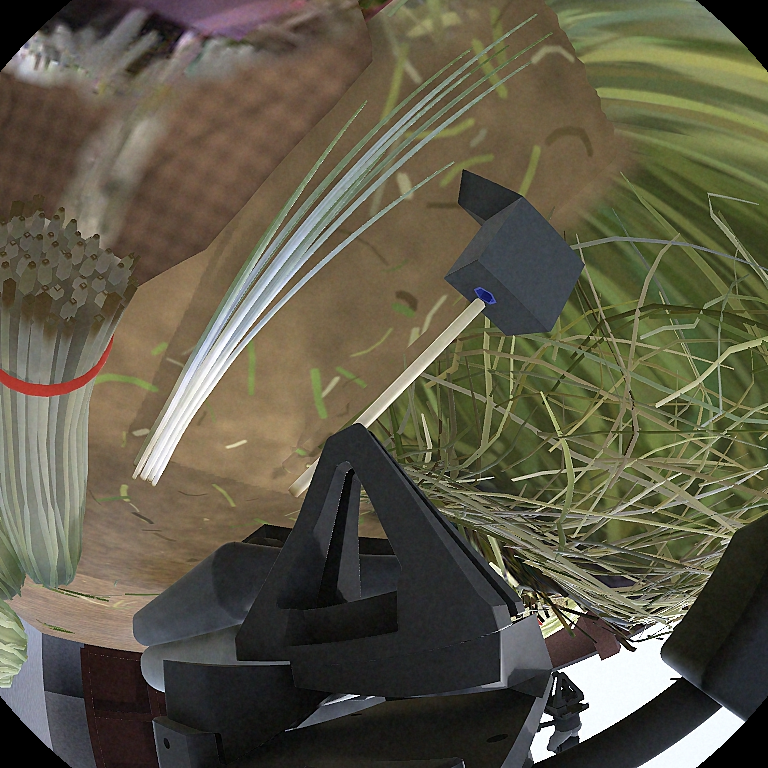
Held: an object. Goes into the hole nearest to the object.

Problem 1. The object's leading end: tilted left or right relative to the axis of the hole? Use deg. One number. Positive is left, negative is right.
-9
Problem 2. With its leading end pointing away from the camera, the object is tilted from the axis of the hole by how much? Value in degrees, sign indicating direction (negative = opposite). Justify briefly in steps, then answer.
If it were straight, the object would be seen about 64° from end-on
It's seen about 65° from end-on
Its tail end leans 65 - 64 = 1° farther from the camera, so its leading end points closer to the camera
=> -1
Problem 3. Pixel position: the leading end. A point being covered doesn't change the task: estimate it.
(480, 302)
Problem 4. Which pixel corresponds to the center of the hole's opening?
(485, 295)
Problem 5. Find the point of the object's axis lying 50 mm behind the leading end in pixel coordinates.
(388, 396)
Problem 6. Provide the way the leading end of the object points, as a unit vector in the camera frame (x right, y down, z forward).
[0.70, -0.71, 0.06]
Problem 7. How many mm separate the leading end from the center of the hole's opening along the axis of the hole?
3.5 mm
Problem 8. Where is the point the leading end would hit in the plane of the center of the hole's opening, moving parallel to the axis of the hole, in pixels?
(485, 295)
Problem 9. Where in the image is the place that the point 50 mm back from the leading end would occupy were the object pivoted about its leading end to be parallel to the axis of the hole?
(406, 411)
